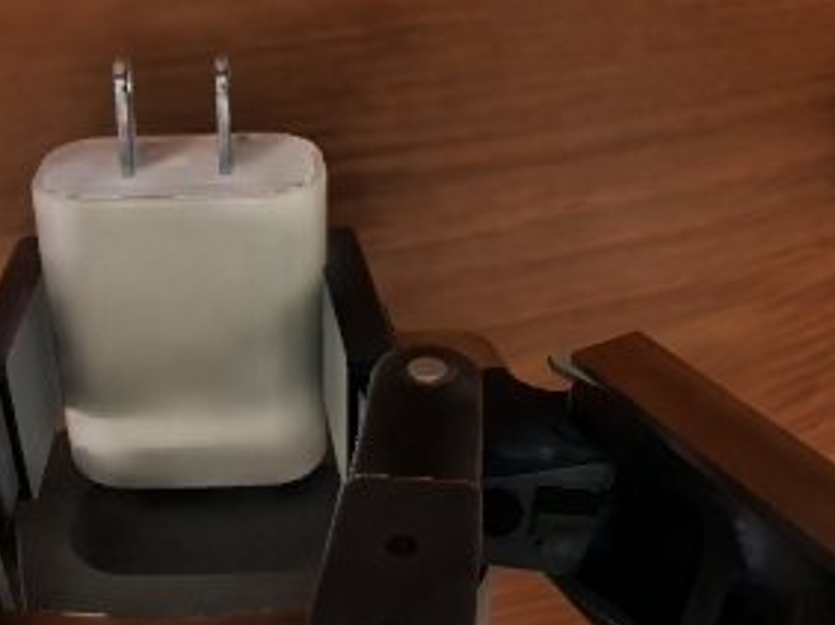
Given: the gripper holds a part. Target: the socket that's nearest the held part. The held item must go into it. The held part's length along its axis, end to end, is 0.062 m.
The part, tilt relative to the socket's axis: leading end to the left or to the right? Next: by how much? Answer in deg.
0°

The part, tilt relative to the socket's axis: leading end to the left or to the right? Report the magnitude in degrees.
0°

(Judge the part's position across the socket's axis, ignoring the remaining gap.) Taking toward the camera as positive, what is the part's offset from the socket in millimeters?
-16 mm

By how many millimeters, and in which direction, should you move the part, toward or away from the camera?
16 mm toward the camera

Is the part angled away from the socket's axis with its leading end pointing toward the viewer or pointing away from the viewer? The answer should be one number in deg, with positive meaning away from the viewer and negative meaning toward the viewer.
8

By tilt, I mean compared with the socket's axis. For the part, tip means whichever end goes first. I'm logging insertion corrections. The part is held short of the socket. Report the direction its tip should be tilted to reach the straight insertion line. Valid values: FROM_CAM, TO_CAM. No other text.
TO_CAM

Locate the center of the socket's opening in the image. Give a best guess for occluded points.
(220, 515)

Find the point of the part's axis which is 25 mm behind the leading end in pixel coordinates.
(188, 305)

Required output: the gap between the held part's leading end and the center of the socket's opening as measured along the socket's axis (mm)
4

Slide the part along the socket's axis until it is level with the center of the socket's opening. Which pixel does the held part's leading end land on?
(201, 458)
